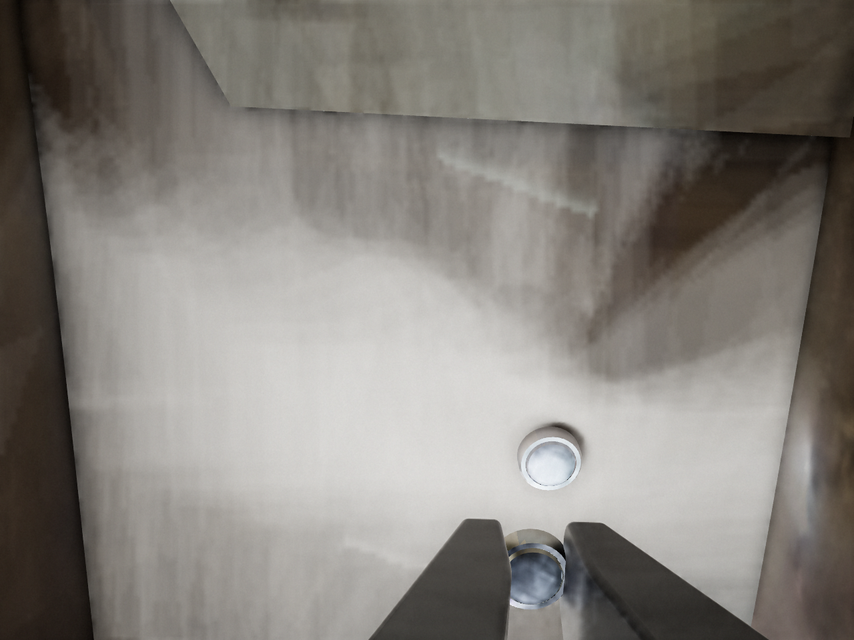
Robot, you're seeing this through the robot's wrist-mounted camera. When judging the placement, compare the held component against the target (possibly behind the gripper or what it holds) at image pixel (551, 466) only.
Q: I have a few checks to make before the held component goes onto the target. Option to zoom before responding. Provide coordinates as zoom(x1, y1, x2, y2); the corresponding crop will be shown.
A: zoom(370, 370, 630, 630)
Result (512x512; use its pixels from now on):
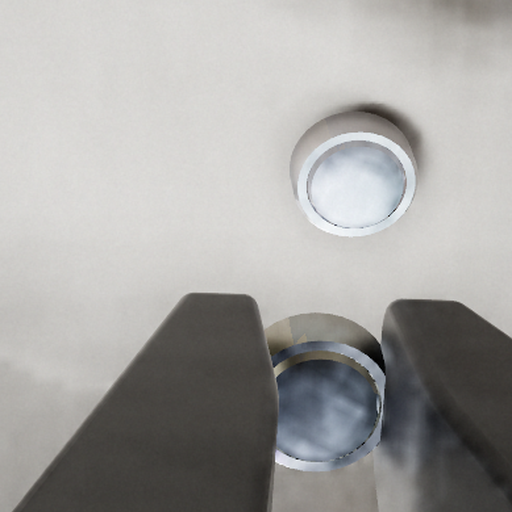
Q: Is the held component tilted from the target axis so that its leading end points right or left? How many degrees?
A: 0°
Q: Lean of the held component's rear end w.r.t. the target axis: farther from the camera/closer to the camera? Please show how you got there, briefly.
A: If it were straight, the held component would be seen about 35° from end-on
It's seen about 31° from end-on
Its rear end leans 35 - 31 = 4° closer to the camera, so its leading end points farther from the camera
Final answer: closer
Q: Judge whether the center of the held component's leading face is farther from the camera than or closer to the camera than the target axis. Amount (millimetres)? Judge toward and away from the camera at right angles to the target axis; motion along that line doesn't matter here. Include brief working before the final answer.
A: Leading end at (313,378), target at (357,189)
Gap along the axis ≈ 24.5 mm
Pushed straight on, it lands at (271,172)
Its miss has a component of 36.4 px closer to the camera
Scale that way ≈ 12.78 px/mm
Offset = 36.4 / 12.78 = 2.8 mm
Final answer: 2.8 mm closer
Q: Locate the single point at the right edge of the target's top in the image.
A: (418,175)
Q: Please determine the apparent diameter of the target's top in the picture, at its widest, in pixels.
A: 123
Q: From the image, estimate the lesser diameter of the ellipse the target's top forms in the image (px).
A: 108
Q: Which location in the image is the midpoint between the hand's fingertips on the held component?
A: (293,383)
